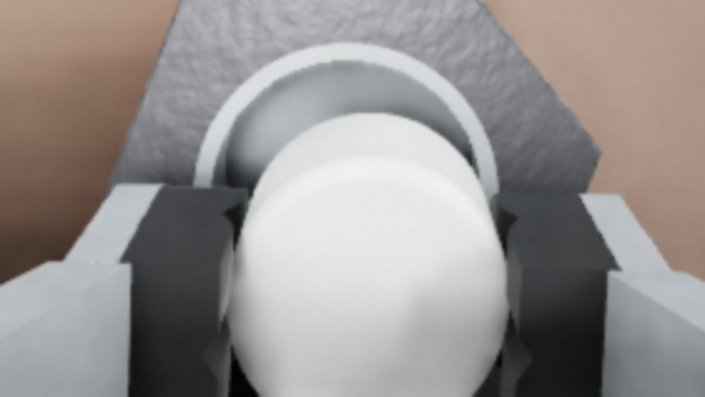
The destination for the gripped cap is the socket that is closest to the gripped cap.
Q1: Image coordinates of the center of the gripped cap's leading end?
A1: (368, 233)
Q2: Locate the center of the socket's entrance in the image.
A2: (346, 196)
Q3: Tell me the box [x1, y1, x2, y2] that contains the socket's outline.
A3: [211, 60, 480, 331]
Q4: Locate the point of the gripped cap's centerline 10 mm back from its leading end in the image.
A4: (368, 281)
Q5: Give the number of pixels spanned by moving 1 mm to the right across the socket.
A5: 8.1
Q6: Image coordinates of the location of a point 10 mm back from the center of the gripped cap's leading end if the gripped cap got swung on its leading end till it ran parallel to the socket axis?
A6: (367, 280)
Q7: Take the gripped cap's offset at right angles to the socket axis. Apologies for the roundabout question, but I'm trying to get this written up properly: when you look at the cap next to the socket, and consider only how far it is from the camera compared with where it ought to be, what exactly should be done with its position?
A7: Move it closer to the camera
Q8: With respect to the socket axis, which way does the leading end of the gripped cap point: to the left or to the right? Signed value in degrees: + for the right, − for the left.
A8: -1
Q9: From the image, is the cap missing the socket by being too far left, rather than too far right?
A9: No
